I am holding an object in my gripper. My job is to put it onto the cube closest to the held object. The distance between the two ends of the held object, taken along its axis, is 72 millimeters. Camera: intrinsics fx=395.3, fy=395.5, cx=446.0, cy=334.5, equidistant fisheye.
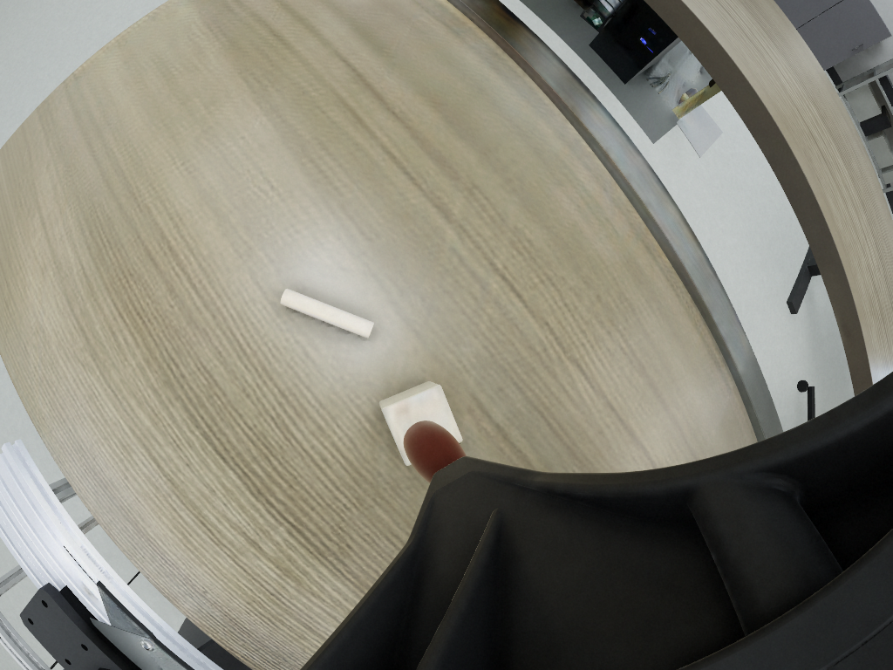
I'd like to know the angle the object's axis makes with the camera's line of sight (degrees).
23
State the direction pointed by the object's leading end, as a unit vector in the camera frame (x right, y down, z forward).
[-0.29, -0.05, 0.95]
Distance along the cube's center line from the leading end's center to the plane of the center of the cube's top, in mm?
Unclear when looking along the axis: about 3 to 22 mm. A look from the side would settle it.
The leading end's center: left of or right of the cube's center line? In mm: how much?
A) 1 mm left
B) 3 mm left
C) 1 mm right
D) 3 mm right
B
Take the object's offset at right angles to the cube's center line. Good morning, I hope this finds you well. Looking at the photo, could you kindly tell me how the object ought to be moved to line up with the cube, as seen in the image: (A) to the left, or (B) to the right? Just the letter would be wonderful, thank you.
B
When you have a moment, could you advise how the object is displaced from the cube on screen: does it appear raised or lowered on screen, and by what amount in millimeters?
Lowered, 2 mm
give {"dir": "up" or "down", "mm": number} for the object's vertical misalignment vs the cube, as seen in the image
{"dir": "down", "mm": 2}
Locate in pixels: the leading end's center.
[424, 440]
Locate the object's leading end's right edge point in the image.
[445, 439]
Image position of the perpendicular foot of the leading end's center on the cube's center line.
[430, 434]
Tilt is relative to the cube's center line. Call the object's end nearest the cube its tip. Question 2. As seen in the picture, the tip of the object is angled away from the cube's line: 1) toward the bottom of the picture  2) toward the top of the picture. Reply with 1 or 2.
2
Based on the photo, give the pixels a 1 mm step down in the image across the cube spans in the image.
2.2
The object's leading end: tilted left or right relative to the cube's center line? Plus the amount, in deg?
4 degrees left
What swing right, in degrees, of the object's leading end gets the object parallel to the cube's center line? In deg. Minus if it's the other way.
4
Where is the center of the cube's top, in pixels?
[423, 426]
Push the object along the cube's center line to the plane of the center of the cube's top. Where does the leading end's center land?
[417, 432]
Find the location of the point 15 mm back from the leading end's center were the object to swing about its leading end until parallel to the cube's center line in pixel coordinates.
[430, 449]
